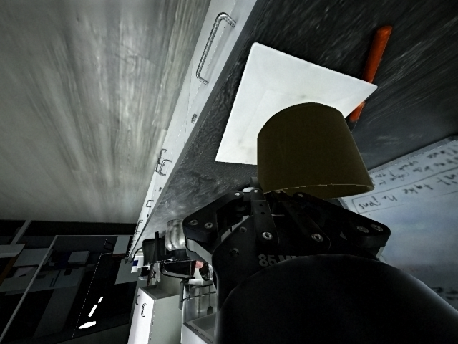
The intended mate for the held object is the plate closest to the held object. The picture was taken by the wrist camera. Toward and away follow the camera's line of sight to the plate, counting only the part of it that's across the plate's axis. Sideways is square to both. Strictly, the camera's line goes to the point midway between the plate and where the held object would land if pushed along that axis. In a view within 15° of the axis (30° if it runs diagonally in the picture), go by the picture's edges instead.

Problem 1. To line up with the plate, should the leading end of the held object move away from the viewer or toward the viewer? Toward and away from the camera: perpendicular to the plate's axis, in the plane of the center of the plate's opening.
Away
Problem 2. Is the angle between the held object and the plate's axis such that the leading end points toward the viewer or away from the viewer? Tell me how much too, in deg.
Toward, 8°
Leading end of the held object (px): (293, 125)
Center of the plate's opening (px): (281, 130)
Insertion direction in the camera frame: [-0.10, -0.84, 0.54]
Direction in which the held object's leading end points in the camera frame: [0.00, -0.95, 0.32]
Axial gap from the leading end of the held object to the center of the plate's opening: 28.1 mm
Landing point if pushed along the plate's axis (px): (286, 113)
